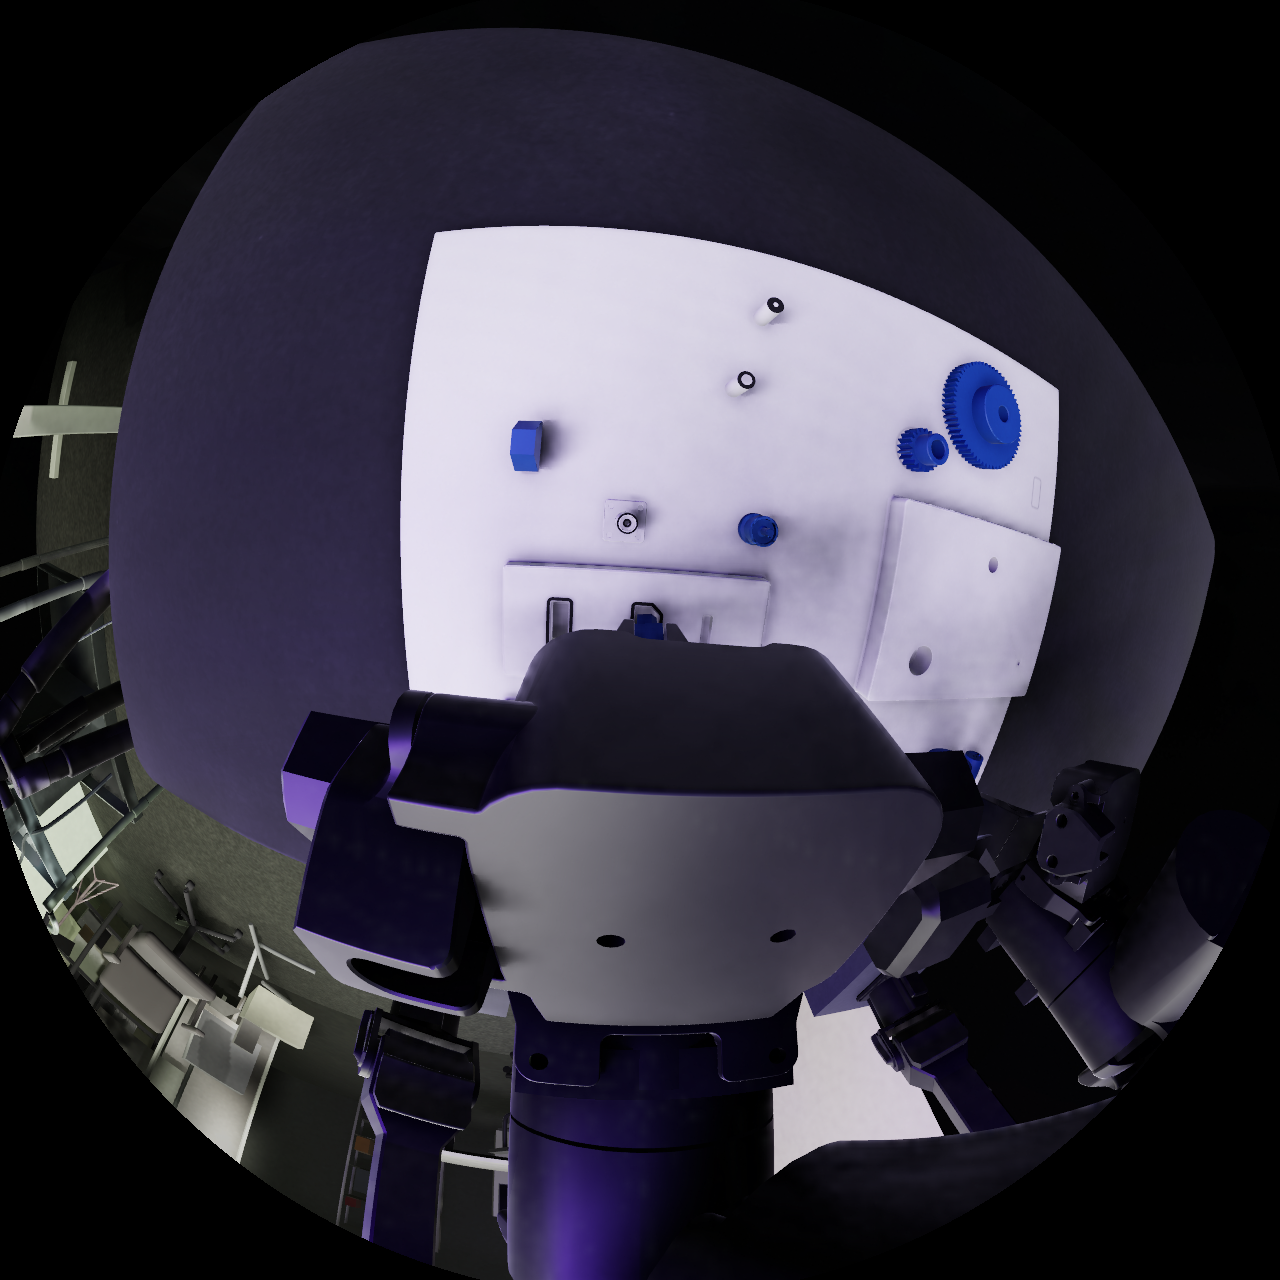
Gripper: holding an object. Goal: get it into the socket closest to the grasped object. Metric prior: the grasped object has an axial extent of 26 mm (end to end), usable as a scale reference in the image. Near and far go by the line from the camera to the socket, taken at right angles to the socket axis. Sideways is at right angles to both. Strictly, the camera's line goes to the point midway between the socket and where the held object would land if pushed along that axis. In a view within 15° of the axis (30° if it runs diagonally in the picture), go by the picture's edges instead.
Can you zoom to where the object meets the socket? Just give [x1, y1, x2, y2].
[590, 590, 690, 690]
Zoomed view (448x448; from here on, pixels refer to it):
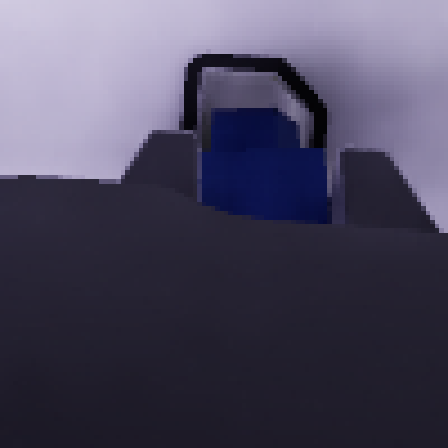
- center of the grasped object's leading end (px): (257, 181)
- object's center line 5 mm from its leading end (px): (258, 212)
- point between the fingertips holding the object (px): (243, 183)
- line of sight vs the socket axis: 18 deg
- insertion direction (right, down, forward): [-0.10, -0.31, 0.94]
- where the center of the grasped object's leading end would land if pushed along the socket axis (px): (251, 167)
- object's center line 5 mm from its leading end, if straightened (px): (263, 197)
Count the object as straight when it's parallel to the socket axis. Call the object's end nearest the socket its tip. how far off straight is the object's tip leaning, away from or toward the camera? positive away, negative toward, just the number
-15°
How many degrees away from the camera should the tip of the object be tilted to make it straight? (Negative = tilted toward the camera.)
15°
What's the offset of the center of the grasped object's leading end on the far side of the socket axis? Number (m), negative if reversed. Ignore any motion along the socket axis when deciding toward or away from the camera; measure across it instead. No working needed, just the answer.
-0.0002
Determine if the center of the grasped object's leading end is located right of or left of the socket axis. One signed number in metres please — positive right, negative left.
+0.0002
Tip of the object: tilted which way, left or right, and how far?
11° to the right
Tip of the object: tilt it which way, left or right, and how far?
11° to the left
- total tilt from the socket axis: 19 deg
